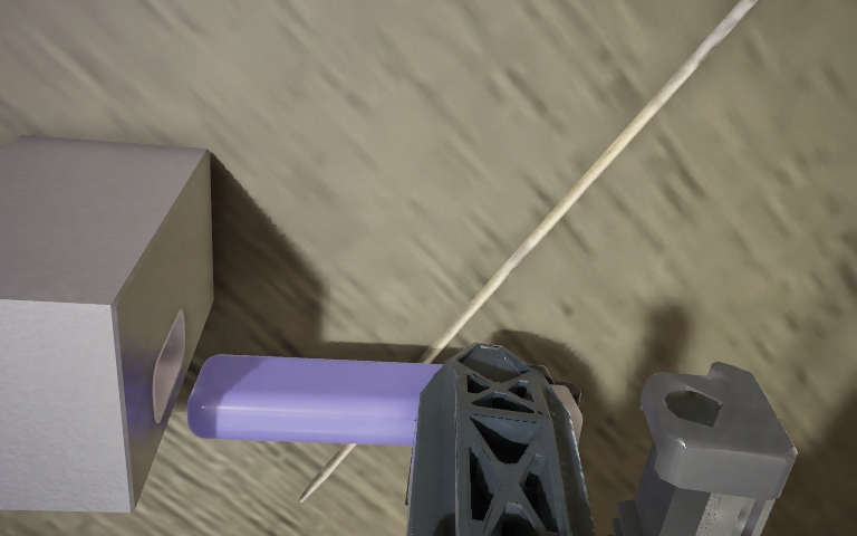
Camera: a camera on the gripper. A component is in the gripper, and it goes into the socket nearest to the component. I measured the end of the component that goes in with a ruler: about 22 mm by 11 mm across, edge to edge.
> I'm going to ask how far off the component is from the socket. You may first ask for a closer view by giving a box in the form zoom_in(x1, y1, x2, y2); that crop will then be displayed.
zoom_in(90, 166, 460, 536)
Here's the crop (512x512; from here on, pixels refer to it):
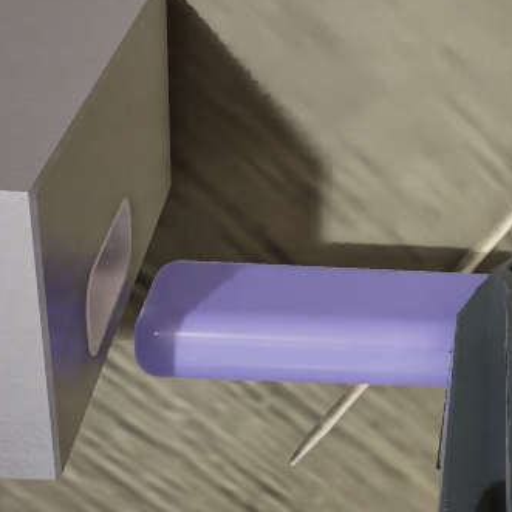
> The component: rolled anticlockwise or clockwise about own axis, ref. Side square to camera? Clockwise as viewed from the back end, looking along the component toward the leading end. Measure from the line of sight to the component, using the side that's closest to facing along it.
Anticlockwise
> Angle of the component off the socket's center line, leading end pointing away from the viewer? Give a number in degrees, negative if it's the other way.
0
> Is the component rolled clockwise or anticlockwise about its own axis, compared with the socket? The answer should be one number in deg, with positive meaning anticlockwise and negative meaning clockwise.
-7
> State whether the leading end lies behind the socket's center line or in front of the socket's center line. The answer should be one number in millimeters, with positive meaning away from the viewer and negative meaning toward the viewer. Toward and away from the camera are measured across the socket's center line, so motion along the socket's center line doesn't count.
13
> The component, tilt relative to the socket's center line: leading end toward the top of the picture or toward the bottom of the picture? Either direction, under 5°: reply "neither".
neither
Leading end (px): [144, 315]
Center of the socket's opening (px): [110, 273]
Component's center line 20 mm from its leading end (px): [278, 320]
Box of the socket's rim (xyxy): [89, 207, 129, 345]
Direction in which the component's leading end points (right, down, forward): [-0.99, -0.06, -0.11]
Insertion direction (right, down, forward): [-0.99, -0.06, -0.11]
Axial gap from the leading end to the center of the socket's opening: 3 mm
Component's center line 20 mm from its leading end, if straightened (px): [278, 320]
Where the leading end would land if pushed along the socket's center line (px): [126, 314]
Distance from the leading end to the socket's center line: 14 mm
